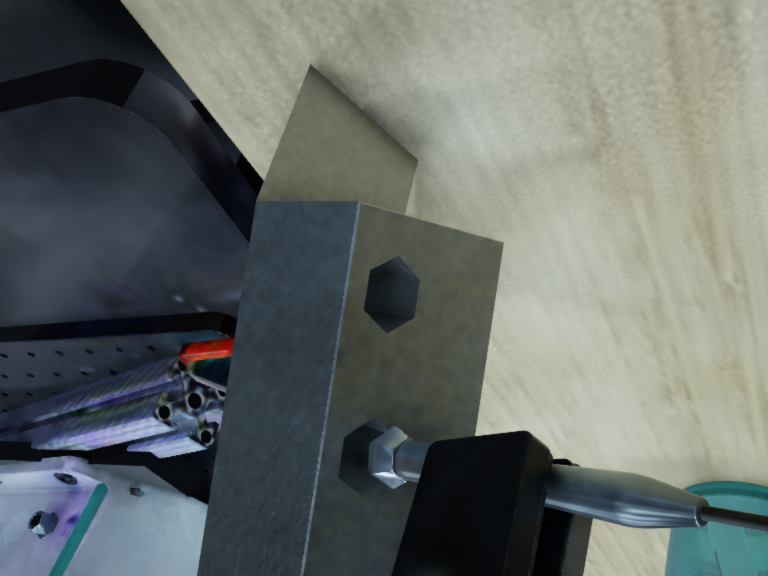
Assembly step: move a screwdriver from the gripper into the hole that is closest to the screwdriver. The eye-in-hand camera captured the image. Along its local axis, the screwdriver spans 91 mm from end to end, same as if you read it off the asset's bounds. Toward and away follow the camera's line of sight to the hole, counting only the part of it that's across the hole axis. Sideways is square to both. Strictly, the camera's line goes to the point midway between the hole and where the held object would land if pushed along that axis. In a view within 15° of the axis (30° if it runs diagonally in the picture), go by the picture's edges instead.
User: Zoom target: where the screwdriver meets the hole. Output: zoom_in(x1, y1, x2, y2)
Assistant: zoom_in(290, 370, 460, 540)
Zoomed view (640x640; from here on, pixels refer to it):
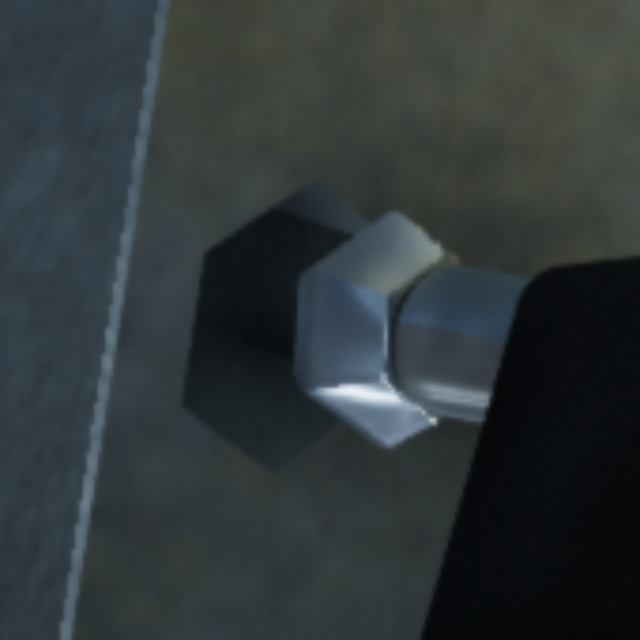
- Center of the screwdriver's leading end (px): [353, 322]
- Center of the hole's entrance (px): [294, 325]
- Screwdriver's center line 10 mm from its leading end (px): [475, 344]
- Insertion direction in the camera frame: [-0.68, -0.09, 0.73]
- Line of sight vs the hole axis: 45.2 degrees
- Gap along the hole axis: 6.7 mm
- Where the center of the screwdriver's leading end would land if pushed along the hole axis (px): [270, 292]

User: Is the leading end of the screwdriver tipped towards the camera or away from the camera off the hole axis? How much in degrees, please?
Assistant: 8.0 degrees away

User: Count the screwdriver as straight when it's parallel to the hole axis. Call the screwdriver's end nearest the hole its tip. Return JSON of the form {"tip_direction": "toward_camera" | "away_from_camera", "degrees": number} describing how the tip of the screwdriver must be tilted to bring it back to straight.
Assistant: {"tip_direction": "toward_camera", "degrees": 8.0}

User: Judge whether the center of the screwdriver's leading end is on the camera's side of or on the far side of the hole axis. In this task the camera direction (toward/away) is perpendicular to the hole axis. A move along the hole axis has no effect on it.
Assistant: Camera's side

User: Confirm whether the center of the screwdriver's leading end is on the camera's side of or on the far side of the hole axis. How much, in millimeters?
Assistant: 2.6 mm to the camera's side
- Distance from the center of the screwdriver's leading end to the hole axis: 2.9 mm
